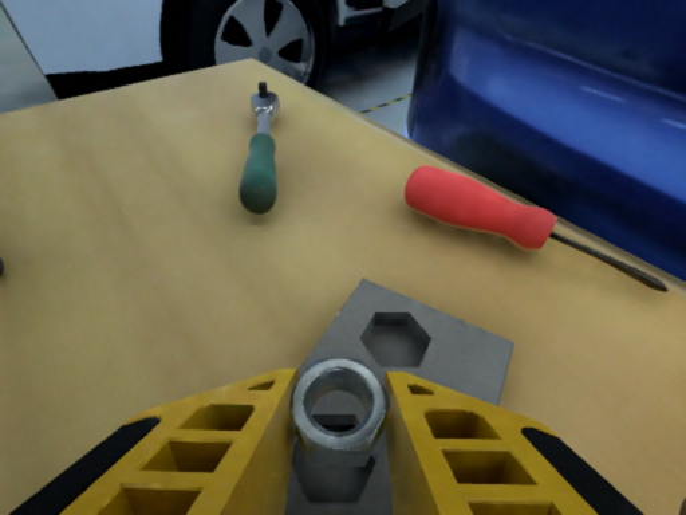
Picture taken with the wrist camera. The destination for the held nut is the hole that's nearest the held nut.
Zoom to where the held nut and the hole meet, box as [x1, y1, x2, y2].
[230, 325, 420, 515]
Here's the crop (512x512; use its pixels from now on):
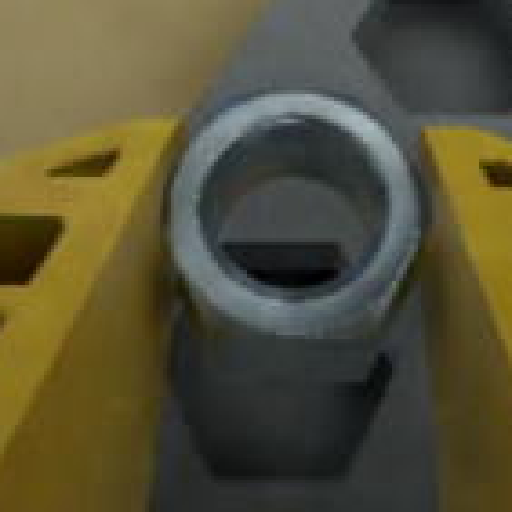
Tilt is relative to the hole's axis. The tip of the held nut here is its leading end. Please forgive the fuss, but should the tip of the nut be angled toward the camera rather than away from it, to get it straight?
No
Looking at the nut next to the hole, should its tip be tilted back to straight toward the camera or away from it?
Its tip should be tilted back away from the camera.
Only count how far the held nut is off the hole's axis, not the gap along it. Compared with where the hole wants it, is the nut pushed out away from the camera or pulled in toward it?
Pushed out
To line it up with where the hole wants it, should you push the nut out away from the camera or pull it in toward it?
Pull in
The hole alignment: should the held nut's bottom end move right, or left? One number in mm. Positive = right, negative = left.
-1.8
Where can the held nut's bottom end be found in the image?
[292, 257]
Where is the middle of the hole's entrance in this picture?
[279, 351]
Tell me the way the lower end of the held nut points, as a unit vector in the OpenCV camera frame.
[-0.02, 0.74, 0.67]
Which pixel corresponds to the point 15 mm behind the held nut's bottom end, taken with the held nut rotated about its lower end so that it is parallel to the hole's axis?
[290, 192]
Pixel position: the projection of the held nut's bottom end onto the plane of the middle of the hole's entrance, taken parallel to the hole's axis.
[294, 329]
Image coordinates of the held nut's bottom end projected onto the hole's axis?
[274, 281]
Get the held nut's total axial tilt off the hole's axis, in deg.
4 degrees
